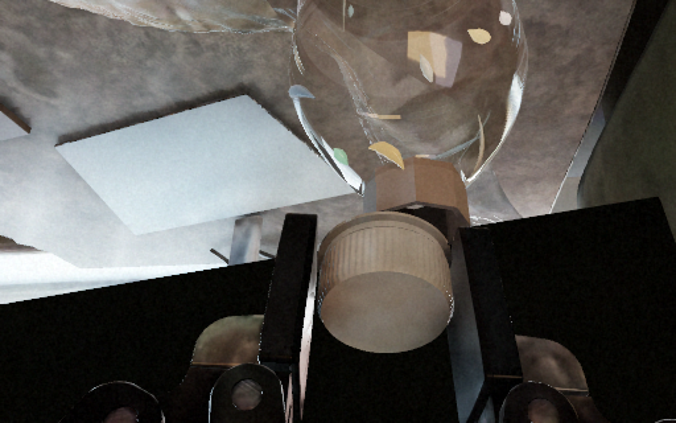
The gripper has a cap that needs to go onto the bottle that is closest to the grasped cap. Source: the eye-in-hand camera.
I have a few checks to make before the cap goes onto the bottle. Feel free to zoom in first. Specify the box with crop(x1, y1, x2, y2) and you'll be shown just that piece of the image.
crop(230, 90, 510, 370)
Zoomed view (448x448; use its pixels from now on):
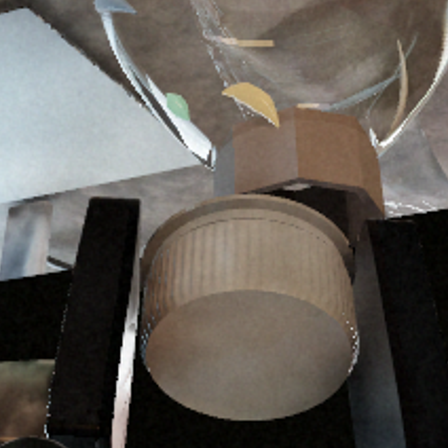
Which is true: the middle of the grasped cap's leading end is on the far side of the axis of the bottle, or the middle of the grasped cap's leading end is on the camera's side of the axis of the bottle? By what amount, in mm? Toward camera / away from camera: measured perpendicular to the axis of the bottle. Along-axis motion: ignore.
1 mm to the far side
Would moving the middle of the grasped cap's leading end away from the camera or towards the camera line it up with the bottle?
towards
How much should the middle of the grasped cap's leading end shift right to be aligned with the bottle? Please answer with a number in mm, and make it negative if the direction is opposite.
8
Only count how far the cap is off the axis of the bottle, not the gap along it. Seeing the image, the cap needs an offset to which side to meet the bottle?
The right
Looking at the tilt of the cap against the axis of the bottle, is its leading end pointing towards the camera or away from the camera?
away
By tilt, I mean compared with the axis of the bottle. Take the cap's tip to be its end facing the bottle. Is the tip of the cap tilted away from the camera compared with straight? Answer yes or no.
yes
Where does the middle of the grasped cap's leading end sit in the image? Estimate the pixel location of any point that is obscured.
[247, 273]
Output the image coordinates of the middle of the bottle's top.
[299, 222]
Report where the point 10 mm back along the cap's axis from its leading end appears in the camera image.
[247, 327]
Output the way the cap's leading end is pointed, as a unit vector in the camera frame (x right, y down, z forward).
[0.05, -0.65, 0.75]
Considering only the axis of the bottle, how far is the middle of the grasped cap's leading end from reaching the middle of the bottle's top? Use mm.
7 mm
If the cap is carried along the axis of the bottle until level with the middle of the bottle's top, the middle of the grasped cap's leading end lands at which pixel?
[245, 229]
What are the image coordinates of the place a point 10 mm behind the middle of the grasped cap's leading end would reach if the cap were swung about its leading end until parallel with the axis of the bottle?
[249, 339]
